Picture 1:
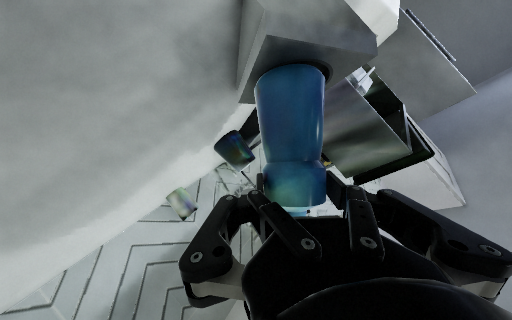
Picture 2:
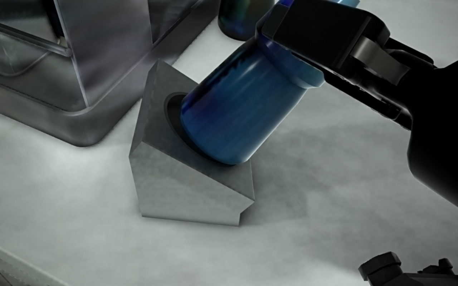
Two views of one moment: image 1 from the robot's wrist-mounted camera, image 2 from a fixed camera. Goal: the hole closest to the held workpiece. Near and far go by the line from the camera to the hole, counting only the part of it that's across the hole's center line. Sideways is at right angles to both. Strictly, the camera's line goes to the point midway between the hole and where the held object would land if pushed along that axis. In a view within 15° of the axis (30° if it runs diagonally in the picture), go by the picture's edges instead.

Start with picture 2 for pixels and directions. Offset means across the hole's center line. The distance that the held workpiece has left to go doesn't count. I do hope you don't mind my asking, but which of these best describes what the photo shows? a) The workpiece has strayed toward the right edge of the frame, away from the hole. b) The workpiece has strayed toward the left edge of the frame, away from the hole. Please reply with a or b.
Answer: a
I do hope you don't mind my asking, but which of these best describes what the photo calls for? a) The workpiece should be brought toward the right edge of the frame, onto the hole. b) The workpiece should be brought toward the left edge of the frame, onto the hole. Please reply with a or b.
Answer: b
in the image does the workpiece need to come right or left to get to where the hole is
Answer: left
